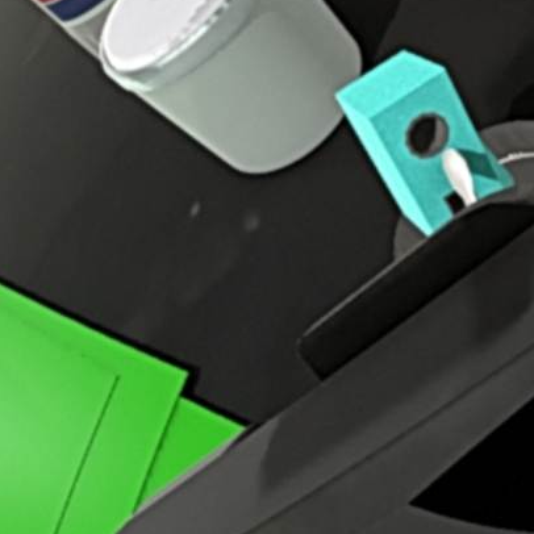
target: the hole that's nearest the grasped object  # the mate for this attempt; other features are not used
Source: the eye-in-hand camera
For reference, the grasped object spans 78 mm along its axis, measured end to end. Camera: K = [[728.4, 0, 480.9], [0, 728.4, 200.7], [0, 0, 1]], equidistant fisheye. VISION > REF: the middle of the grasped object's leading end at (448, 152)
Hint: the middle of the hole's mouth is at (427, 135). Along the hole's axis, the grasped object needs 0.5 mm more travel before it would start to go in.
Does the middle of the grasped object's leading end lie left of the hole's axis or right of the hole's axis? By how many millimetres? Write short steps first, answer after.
Leading end at (448, 152), hole at (427, 135)
Gap along the axis ≈ 0.5 mm
Pushed straight in, it lands at (447, 151)
Its miss has a component of 19.9 px right
Scale that way ≈ 4.2 px/mm
Offset = 19.9 / 4.2 = 4.7 mm
Answer: Right, 4.7 mm
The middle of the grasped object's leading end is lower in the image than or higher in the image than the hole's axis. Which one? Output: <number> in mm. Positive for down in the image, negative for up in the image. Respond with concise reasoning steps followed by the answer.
Leading end at (448, 152), hole at (427, 135)
Gap along the axis ≈ 0.5 mm
Pushed straight in, it lands at (447, 151)
Its miss has a component of 19.2 px down in the image
Scale that way ≈ 4.33 px/mm
Offset = 19.2 / 4.33 = 4.4 mm
Answer: 4.4
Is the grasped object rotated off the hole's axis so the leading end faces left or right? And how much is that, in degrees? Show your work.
Leading end at (448, 152)
10 mm back along its center line: (460, 178)
If it were straight, that would be at (468, 165)
The difference has a component of 7.3 px left
At about 4.33 px/mm, that's 7.3 / 4.33 = 1.7 mm
Its rear end leans asin(1.7 / 10) = 10° that way, so its leading end points right
Answer: Right, 10°
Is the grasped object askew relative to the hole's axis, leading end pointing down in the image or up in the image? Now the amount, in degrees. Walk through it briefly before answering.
Leading end at (448, 152)
10 mm back along its center line: (460, 178)
If it were straight, that would be at (468, 165)
The difference has a component of 12.3 px down in the image
At about 4.46 px/mm, that's 12.3 / 4.46 = 2.8 mm
Its rear end leans asin(2.8 / 10) = 16° that way, so its leading end points up in the image
Answer: Up, 16°
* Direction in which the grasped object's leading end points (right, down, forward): [-0.29, -0.60, 0.74]
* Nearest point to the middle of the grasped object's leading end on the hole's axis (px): (428, 136)
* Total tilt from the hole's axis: 19°
